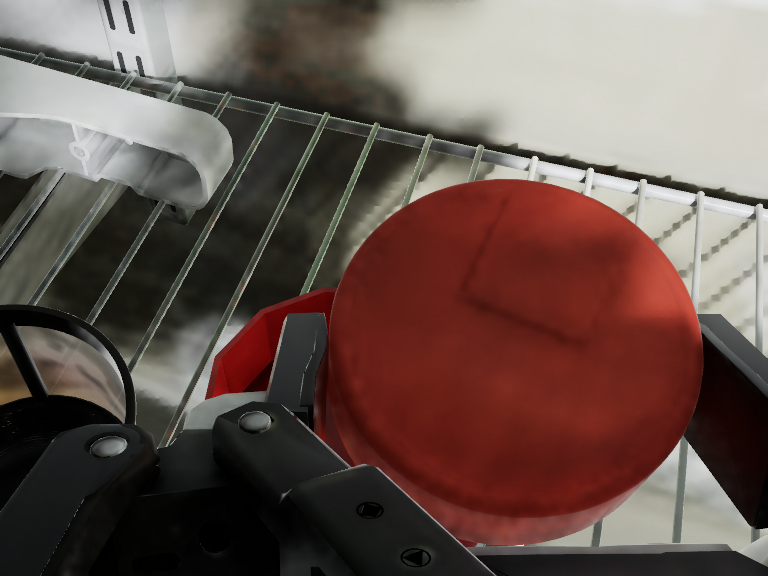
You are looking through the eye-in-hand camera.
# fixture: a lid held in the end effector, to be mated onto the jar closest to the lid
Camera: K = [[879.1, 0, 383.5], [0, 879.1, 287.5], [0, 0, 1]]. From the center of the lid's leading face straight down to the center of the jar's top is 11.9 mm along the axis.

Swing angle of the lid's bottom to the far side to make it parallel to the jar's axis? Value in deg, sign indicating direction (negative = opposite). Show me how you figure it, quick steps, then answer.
Bottom at (498, 376)
20 mm back along its center line: (513, 333)
If it were straight, that would be at (513, 314)
The difference has a component of 17.9 px to the near side
At about 4.69 px/mm, that's 17.9 / 4.69 = 3.8 mm
Its rear end leans asin(3.8 / 20) = 11° that way, so its bottom points to the far side
Answer: -11
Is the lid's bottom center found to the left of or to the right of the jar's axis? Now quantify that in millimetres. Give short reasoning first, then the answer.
Bottom at (498, 376), jar at (345, 396)
Gap along the axis ≈ 11.9 mm
Pushed straight on, it lands at (490, 408)
Its miss has a component of 145.0 px right
Scale that way ≈ 4.97 px/mm
Offset = 145.0 / 4.97 = 29.2 mm
Answer: right, 29.2 mm
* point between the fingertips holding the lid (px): (494, 342)
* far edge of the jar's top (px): (365, 285)
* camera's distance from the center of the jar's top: 17.9 cm
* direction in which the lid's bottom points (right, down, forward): [-0.01, 0.46, 0.89]
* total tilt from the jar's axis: 11°
